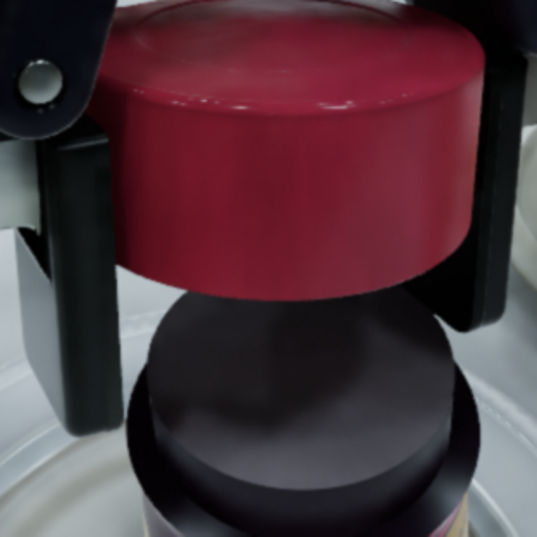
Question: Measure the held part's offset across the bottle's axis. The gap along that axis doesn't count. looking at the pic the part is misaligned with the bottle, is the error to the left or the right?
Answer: to the left
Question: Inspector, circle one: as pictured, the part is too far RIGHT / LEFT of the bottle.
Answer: Left
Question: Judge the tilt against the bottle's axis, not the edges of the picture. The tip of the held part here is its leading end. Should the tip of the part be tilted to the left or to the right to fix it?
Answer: The tip should be tilted to the right.
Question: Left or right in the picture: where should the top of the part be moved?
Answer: Left
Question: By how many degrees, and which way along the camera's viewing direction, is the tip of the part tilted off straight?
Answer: 14° toward the camera
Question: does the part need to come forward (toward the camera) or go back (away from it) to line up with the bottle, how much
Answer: forward, 3.0 mm
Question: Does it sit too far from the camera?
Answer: Yes.
